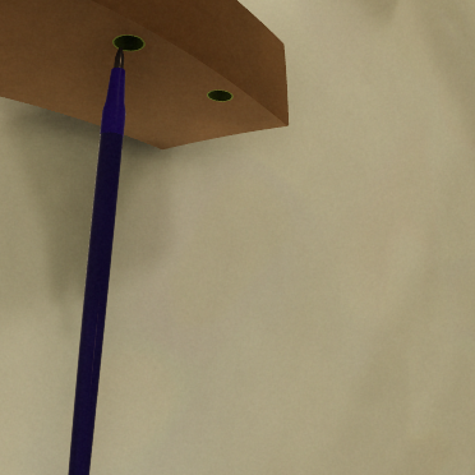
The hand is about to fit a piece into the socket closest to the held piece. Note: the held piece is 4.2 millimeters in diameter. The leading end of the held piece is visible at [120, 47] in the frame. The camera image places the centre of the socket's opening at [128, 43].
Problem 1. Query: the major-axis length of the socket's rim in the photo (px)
30
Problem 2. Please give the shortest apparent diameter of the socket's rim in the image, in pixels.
15
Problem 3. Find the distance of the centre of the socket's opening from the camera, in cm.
8.8 cm
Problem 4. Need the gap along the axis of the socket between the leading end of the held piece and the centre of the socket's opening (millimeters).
2.7
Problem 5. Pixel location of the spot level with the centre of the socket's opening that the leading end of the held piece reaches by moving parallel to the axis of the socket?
[121, 37]
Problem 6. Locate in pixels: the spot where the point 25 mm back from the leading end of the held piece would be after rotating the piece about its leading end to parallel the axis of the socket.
[112, 164]
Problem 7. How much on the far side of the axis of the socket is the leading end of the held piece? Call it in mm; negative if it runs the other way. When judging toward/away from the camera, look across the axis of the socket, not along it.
-2.0
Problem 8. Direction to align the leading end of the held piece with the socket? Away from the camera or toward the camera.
Away
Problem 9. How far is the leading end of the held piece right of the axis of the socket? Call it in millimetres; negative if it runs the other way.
-1.5
